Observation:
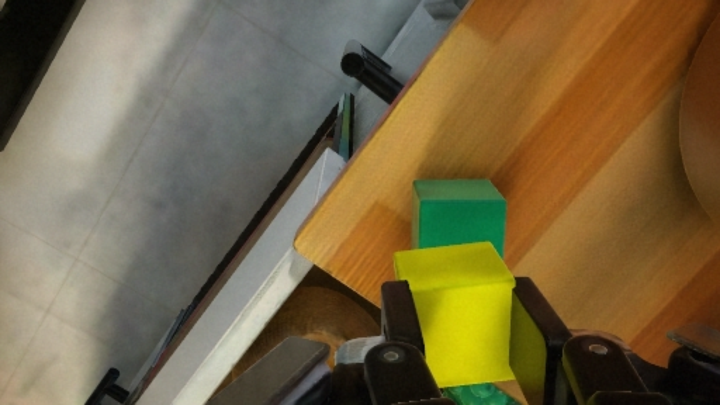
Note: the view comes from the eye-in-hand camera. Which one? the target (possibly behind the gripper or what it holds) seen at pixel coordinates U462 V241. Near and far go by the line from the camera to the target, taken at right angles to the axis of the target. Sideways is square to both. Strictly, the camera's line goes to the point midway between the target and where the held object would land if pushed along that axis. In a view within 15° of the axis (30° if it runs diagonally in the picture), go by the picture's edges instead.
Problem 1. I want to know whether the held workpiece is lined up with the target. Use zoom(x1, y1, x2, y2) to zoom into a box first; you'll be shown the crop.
zoom(320, 110, 590, 380)
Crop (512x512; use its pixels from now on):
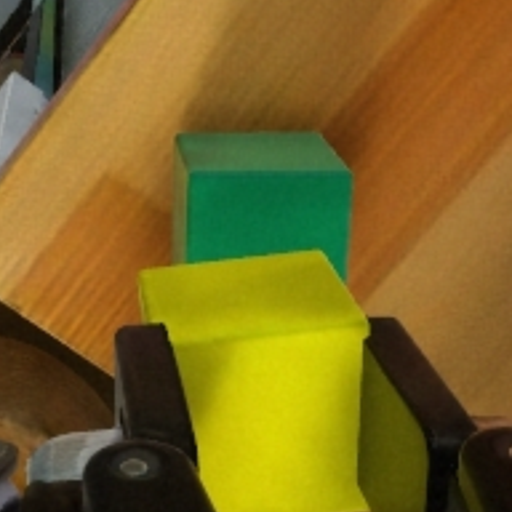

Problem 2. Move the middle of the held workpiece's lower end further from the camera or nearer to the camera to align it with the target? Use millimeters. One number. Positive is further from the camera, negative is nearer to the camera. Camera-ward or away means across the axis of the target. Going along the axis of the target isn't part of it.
-2.2

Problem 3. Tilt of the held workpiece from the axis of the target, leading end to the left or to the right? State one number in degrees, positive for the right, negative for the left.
-1

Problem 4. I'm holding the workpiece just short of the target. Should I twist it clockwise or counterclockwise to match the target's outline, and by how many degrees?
Clockwise, 6 degrees.

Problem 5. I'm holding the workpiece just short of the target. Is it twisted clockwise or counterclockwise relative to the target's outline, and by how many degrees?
Counterclockwise, 6 degrees.

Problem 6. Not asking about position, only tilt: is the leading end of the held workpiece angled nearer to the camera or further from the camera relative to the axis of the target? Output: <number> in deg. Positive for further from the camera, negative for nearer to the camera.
0

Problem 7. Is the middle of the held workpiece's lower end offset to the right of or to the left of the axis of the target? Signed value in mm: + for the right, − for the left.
-10.8

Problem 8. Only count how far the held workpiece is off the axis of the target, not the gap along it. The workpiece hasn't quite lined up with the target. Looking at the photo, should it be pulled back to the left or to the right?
It should be pulled back to the right.

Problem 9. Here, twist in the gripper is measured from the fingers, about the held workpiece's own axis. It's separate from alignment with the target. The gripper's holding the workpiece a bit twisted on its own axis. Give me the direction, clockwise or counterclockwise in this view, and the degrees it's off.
Counterclockwise, 5°

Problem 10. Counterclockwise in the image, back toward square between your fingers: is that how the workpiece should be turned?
No

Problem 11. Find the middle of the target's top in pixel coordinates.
(268, 250)

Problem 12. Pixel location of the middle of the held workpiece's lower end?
(236, 343)

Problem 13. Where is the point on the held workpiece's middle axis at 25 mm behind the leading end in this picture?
(263, 416)

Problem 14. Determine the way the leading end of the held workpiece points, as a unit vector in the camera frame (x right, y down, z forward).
[-0.02, -0.28, 0.96]

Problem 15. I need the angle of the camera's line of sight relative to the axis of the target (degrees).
22 degrees

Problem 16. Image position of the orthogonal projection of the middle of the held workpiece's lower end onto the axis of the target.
(295, 306)

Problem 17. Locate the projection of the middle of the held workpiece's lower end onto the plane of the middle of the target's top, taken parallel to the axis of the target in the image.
(216, 283)

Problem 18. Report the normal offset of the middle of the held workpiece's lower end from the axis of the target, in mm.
11.0 mm
